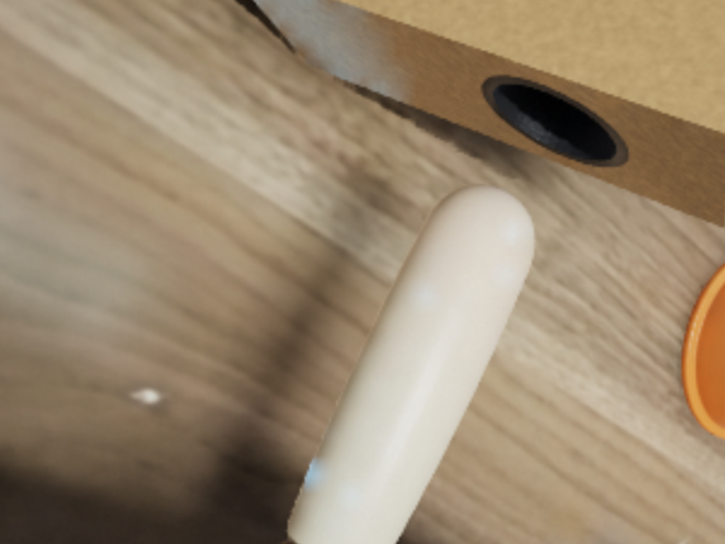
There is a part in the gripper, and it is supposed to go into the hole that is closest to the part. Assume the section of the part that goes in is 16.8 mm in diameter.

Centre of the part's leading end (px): (502, 192)
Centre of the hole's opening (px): (553, 123)
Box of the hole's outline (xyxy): [493, 83, 616, 160]
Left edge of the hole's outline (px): (493, 91)
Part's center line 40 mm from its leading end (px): (379, 450)
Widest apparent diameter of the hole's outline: 138 px
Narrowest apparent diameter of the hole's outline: 47 px
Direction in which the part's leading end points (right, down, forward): [0.43, -0.89, 0.14]
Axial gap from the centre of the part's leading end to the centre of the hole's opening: 15 mm
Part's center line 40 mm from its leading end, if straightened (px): (365, 443)
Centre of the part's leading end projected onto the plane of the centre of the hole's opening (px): (548, 106)
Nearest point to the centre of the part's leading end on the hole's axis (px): (509, 205)
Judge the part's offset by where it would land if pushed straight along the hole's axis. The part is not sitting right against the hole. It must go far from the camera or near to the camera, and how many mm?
Far from the camera, by 5 mm.
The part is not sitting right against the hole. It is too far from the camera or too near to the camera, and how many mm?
Too near to the camera, by 5 mm.
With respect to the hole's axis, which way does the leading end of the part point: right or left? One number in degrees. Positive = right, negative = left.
-3.1
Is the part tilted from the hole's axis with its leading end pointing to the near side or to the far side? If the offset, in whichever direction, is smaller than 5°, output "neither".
neither
